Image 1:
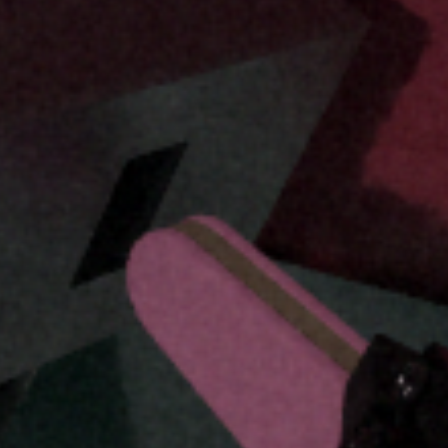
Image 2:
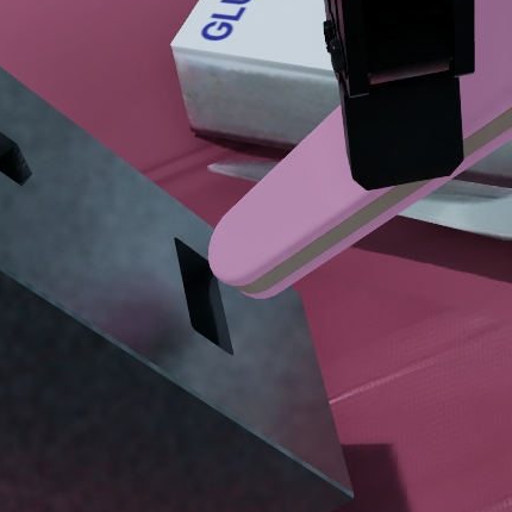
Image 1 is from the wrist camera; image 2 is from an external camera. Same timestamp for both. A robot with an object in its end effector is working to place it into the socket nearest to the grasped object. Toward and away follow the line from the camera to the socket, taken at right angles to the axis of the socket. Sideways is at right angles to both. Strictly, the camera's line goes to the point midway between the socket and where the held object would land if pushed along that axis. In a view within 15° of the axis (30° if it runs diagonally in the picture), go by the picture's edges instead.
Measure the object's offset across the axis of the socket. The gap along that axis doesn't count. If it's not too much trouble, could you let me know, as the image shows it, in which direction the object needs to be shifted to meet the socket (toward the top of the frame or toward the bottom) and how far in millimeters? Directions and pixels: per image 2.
Toward the bottom of the frame, 1.0 mm

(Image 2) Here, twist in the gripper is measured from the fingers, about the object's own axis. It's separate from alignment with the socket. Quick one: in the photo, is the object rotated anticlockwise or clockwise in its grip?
It's rotated anticlockwise in its grip.

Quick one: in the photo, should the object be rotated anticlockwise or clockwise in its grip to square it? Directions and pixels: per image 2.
It should be rotated clockwise in its grip.

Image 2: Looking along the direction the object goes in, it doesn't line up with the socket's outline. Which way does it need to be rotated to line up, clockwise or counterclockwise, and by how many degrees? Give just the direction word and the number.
clockwise 4.5

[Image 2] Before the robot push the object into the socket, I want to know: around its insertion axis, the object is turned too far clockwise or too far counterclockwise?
Too far counterclockwise

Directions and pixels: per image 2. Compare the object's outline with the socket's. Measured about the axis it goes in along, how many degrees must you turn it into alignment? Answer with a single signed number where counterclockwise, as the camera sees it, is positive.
-4.5 degrees

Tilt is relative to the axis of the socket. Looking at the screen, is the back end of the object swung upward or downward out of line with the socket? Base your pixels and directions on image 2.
upward

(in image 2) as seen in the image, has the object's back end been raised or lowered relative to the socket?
it's been raised.

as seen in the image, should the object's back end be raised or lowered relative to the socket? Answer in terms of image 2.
it should be lowered.
